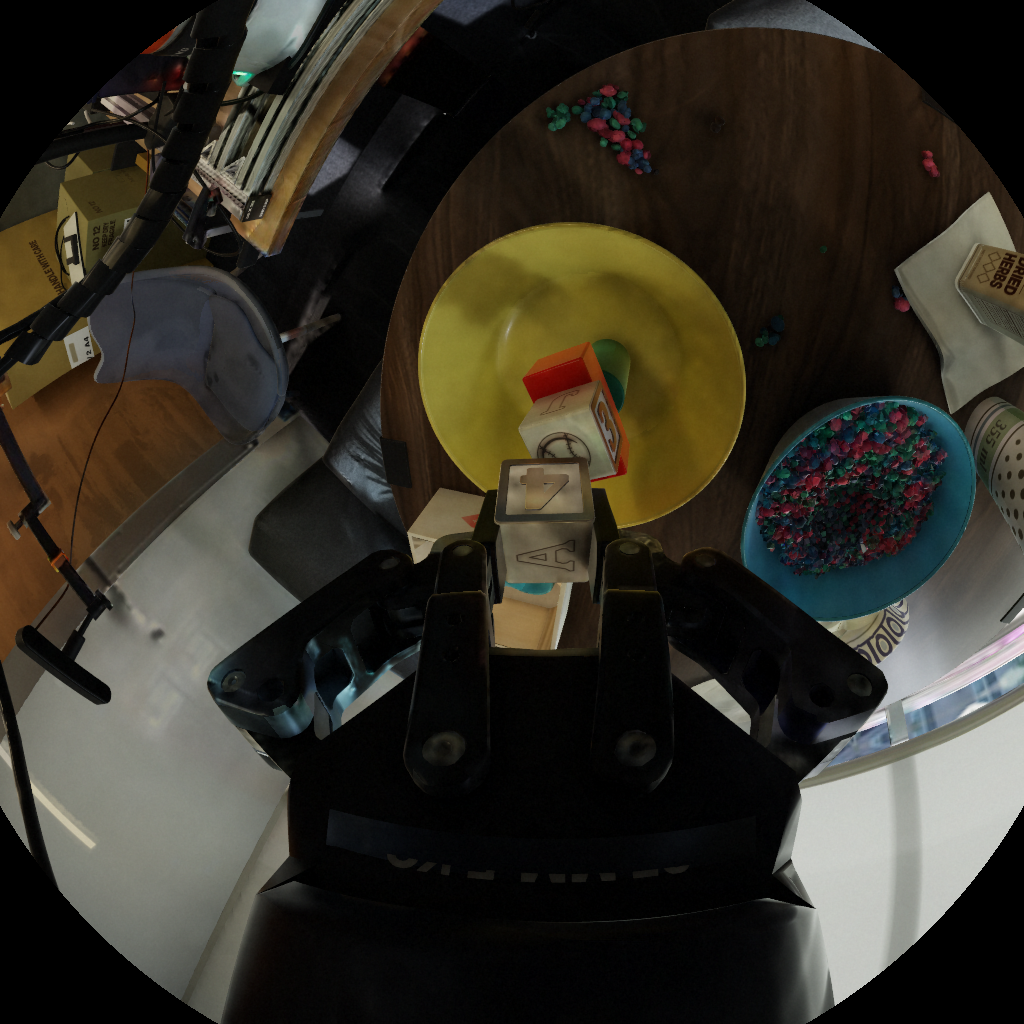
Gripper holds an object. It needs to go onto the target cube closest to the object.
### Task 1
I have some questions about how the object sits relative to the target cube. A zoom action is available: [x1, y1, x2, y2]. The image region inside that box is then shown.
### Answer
[460, 370, 680, 590]
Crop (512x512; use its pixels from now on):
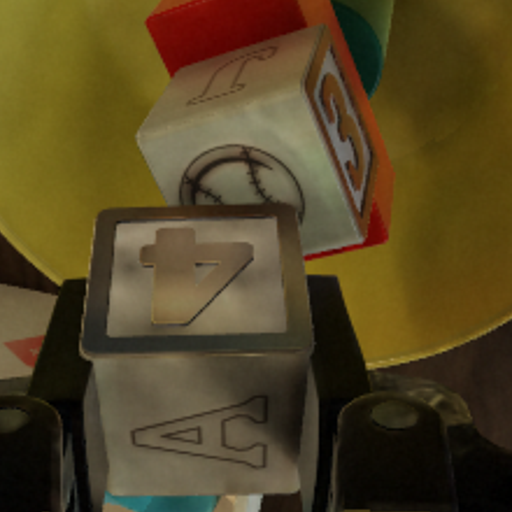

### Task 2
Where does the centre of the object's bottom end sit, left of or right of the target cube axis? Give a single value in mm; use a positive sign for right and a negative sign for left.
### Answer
-1.9

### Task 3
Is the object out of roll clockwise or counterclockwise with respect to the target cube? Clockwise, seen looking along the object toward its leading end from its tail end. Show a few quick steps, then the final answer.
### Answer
Across its leading end, its midline runs from (107, 284) to (293, 278)
Matched to the target cube, that would run from (117, 310) to (287, 251)
So it's rolled about 22° clockwise
Answer: Clockwise

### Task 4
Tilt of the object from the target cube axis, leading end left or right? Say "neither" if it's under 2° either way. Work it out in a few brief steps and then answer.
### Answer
Leading end at (200, 281)
30 mm back along its center line: (201, 428)
If it were straight, that would be at (145, 410)
The difference has a component of 58.8 px right
At about 7.49 px/mm, that's 58.8 / 7.49 = 7.9 mm
Its tail end leans asin(7.9 / 30) = 15° that way, so its leading end points left
Answer: Left

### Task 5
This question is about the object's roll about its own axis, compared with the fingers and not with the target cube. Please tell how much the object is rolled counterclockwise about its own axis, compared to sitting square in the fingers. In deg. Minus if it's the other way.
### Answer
+2

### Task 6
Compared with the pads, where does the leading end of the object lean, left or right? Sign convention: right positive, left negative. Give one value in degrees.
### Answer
0

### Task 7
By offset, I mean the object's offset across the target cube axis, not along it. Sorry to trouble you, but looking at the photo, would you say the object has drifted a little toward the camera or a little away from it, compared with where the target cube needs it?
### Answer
away

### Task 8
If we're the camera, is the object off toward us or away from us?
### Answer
away from us

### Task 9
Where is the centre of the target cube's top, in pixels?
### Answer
(250, 190)

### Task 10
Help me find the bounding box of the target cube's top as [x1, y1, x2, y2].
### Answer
[131, 86, 366, 281]

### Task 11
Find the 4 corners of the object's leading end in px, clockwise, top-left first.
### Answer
(96, 207), (295, 199), (291, 347), (116, 352)

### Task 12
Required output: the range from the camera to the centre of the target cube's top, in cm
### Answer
15.6 cm

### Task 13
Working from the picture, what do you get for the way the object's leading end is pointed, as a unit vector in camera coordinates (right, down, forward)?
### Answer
[0.06, -0.69, 0.72]

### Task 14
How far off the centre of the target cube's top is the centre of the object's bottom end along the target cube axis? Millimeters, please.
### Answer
15.5 mm

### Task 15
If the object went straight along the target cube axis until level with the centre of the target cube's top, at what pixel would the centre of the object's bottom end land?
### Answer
(222, 229)
